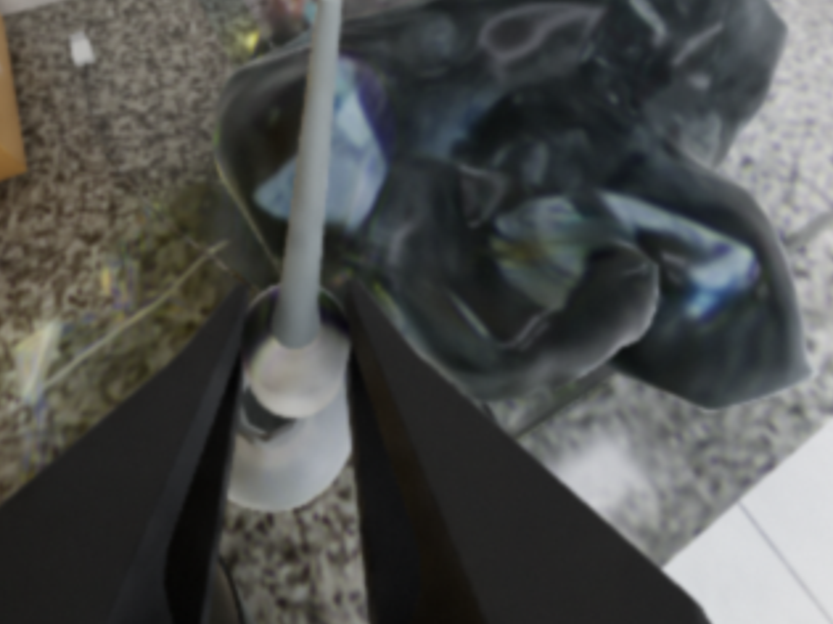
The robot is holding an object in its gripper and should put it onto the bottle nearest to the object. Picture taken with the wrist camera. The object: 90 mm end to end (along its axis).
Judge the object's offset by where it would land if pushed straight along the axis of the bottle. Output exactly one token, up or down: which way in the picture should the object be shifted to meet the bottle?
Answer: down

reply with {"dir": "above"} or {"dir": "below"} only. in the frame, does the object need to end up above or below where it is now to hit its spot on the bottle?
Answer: {"dir": "below"}

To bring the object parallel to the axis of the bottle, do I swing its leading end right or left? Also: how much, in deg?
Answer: 0°

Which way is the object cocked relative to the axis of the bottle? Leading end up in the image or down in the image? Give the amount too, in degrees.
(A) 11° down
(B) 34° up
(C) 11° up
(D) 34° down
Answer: A

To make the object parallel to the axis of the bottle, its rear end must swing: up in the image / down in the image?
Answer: down

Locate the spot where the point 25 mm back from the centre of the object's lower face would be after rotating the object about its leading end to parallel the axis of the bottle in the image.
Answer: (294, 345)

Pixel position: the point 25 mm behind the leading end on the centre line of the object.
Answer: (295, 320)

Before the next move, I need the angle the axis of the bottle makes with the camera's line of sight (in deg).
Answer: 5

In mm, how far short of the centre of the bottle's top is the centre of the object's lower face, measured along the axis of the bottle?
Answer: Hard to tell when looking along the axis: roughly 2 to 17 mm. A look from the side would settle it.

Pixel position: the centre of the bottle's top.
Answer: (266, 397)

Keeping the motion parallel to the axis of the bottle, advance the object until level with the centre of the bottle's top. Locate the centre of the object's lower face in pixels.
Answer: (295, 367)

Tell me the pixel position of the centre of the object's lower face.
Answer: (295, 361)

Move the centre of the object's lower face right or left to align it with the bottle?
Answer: left

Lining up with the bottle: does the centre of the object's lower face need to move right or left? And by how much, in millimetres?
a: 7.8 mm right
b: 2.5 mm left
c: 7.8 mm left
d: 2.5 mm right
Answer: c

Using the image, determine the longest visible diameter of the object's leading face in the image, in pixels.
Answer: 105

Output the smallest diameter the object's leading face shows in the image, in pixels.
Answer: 99
